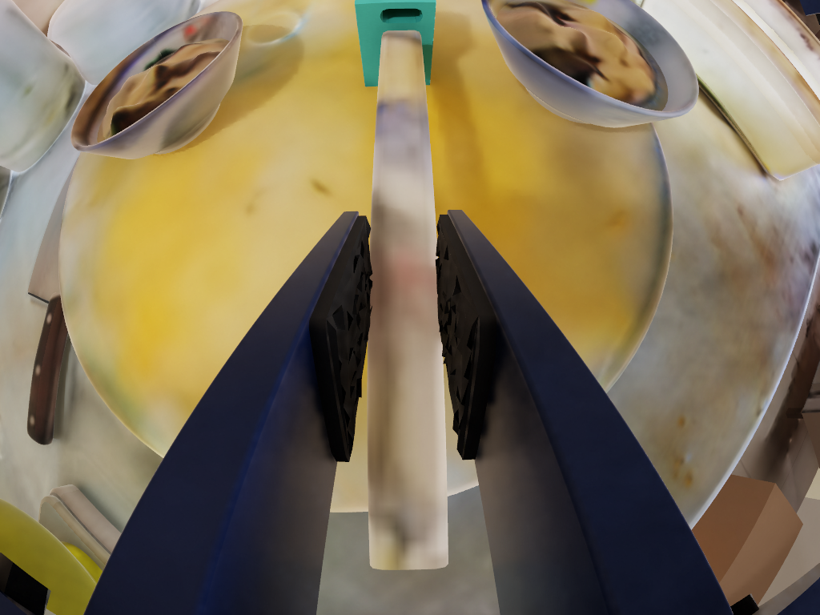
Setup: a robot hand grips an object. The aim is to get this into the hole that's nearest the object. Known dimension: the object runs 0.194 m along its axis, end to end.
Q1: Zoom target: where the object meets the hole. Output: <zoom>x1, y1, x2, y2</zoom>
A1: <zoom>340, 0, 510, 170</zoom>
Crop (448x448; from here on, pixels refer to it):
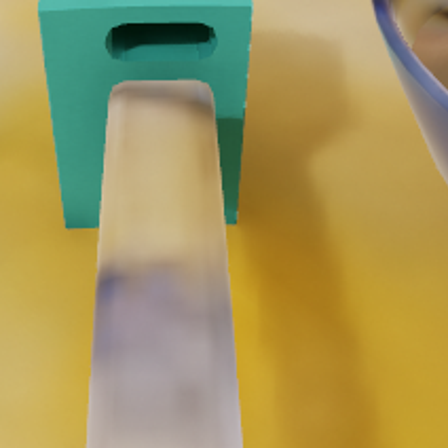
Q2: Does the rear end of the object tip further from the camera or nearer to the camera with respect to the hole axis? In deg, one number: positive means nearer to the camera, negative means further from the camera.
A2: 8.3
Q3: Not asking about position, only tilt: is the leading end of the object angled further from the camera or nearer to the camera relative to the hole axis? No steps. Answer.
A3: further
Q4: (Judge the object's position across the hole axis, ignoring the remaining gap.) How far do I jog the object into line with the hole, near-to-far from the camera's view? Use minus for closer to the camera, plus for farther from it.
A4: -2.8 mm
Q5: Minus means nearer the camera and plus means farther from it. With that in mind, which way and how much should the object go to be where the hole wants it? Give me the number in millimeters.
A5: -2.8 mm
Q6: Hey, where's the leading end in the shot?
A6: [161, 96]
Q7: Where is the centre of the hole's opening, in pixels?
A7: [161, 41]
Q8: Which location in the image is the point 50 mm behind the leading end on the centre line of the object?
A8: [162, 256]
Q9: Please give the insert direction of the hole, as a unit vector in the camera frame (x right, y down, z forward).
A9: [-0.03, -0.98, 0.20]
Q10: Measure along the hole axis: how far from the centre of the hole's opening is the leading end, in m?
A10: 0.0146 m
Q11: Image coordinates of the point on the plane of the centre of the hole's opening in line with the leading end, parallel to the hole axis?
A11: [160, 53]
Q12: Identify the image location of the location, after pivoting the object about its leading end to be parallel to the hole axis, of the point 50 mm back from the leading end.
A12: [166, 292]
